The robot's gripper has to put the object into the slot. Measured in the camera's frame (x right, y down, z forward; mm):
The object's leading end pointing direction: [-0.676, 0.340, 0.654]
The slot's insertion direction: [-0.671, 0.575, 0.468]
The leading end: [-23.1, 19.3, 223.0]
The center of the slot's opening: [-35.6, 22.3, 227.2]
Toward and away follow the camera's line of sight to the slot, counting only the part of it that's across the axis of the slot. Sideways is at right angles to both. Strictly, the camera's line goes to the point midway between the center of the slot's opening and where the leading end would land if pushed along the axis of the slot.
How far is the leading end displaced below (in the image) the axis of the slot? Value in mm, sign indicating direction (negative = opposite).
6.0
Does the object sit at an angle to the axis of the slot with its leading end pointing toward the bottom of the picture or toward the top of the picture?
Up
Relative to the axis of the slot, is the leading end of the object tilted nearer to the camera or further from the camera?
Further
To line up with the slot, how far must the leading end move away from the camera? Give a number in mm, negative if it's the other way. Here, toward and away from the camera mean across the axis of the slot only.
-1.6
